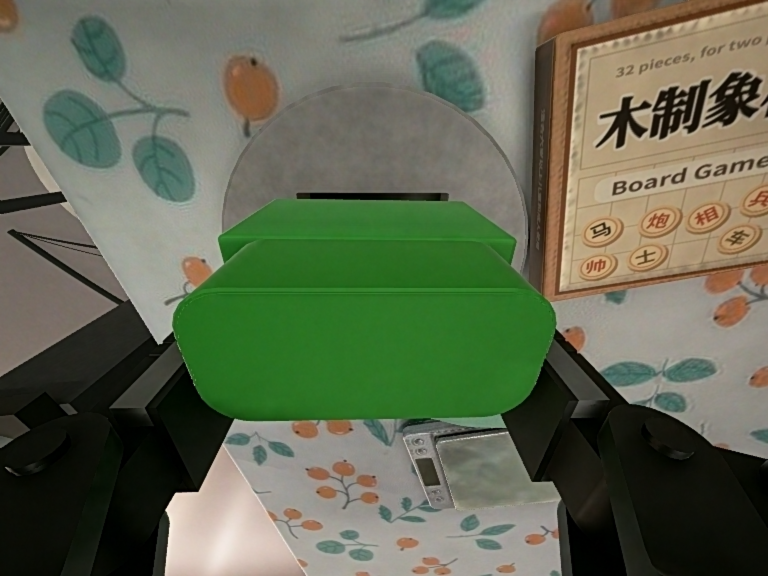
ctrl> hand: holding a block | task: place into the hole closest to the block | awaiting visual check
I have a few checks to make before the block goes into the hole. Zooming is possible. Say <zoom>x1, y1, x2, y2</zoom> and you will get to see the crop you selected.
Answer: <zoom>200, 160, 570, 530</zoom>
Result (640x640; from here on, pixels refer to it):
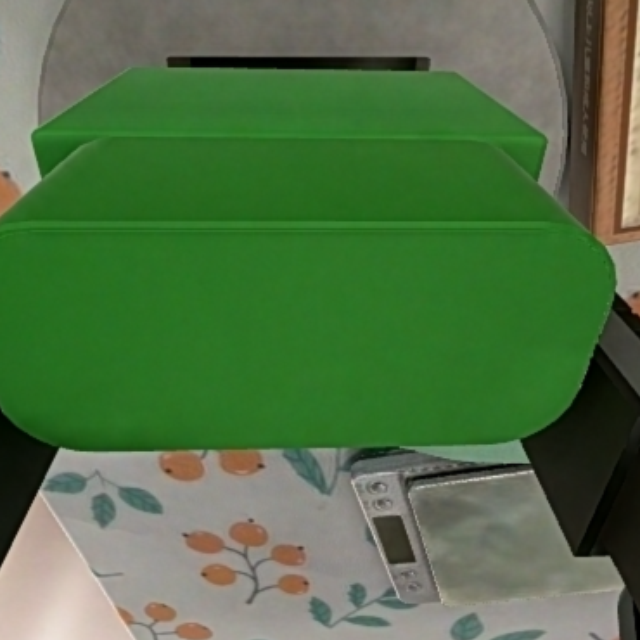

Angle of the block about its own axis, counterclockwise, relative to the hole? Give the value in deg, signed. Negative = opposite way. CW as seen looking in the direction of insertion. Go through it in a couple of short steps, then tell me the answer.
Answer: Across its leading end, its midline runs from [150, 216] to [437, 217]
Matched to the hole, that would run from [151, 220] to [437, 214]
So it's rolled about 1° clockwise
So: -1

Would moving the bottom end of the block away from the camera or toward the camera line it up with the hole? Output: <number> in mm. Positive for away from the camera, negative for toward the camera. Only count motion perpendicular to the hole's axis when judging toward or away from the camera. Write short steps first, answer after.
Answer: Leading end at [295, 217], hole at [300, 180]
Gap along the axis ≈ 29.6 mm
Pushed straight in, it lands at [303, 167]
Its miss has a component of 13.1 px toward the camera
Scale that way ≈ 3.42 px/mm
Offset = 13.1 / 3.42 = 3.8 mm
So: 3.8
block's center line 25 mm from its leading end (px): [295, 284]
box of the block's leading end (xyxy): [126, 66, 459, 330]
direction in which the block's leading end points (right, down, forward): [-0.04, -0.47, 0.88]
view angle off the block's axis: 28 deg
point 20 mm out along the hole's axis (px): [295, 212]
